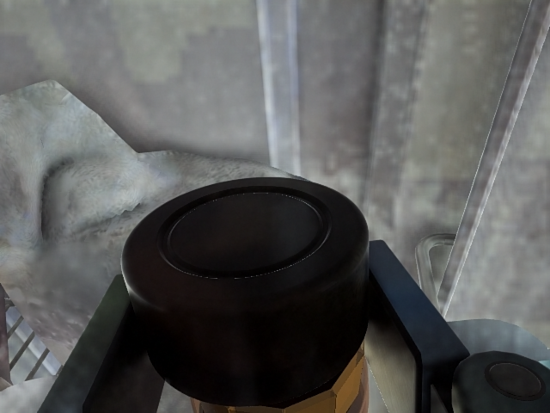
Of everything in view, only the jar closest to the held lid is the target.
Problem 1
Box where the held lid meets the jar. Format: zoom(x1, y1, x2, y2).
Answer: zoom(110, 73, 450, 413)
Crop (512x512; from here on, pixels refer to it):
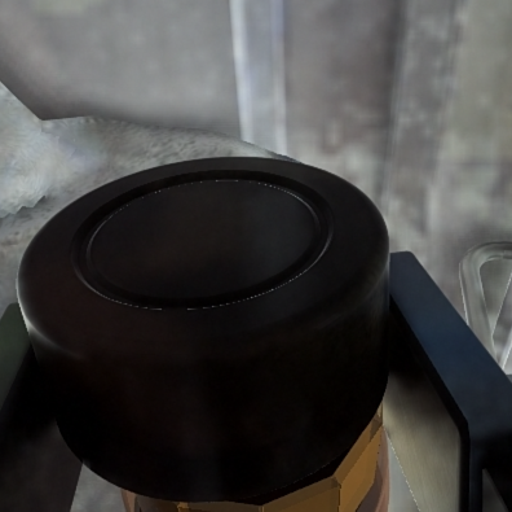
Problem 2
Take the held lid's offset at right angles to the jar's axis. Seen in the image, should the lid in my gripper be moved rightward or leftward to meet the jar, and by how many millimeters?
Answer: Rightward, 2.8 mm
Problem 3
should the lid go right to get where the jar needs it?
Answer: yes
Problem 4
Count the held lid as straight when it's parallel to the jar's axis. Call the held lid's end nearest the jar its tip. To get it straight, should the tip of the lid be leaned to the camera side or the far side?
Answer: Lean it 12° to the far side.
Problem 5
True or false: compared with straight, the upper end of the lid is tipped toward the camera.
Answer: False
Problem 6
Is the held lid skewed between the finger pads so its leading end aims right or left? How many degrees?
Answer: left, 1°
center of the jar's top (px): (244, 375)
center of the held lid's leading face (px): (221, 353)
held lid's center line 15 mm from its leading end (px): (208, 259)
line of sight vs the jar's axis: 34°
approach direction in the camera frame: [0.06, 0.76, 0.64]
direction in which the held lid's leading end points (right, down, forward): [0.08, 0.88, 0.46]
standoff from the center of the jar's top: 5.6 mm
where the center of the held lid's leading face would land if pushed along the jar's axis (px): (225, 378)
